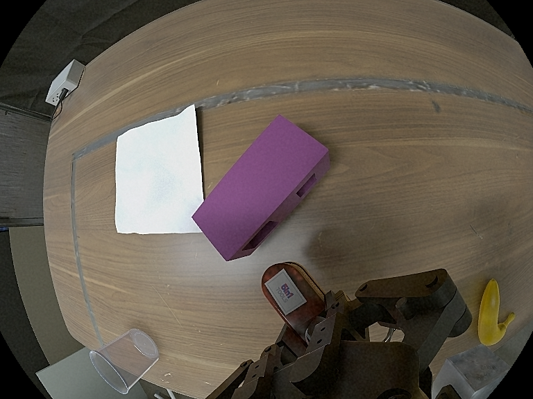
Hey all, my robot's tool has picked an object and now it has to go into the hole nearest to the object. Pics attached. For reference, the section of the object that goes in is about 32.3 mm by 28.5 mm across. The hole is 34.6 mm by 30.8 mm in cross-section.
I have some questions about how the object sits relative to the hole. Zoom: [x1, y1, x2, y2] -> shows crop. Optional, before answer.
[180, 160, 380, 360]
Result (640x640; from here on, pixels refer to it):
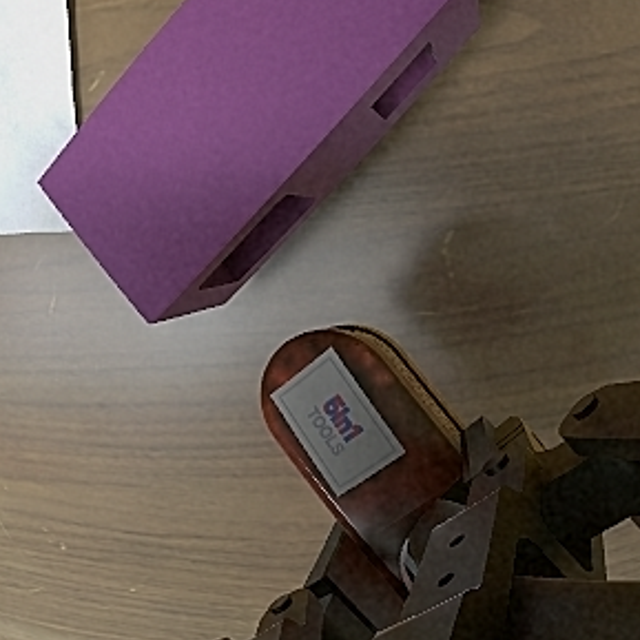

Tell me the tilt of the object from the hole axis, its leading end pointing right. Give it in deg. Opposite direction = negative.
+5

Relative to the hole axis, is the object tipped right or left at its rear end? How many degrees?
Left, 5°

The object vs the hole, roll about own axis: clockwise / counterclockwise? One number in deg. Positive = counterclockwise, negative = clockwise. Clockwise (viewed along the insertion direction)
-2

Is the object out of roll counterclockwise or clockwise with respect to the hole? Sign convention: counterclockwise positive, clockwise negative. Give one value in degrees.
-2

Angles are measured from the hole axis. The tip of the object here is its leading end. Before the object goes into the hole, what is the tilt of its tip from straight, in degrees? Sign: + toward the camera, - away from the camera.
-4°

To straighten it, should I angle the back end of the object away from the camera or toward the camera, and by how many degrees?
Away from the camera, 4 degrees

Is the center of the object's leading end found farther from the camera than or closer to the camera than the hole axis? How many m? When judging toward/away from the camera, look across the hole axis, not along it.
Unclear from this view: somewhere between 0.0200 m closer and 0.0090 m closer. A closer look or another angle would help.

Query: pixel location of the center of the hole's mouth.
(259, 242)

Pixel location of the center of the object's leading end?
(300, 339)

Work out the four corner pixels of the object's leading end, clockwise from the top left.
(258, 361), (300, 327), (335, 320), (298, 351)

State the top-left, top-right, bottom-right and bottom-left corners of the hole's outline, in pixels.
(284, 194), (318, 198), (239, 281), (194, 291)

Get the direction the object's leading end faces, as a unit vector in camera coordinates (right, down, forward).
[-0.60, -0.69, 0.41]

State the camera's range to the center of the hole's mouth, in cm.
17.6 cm

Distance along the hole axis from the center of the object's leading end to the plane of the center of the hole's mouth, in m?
0.0273 m

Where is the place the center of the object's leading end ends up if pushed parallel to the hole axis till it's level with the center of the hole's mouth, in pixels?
(226, 260)

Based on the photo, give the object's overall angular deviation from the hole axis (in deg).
7°
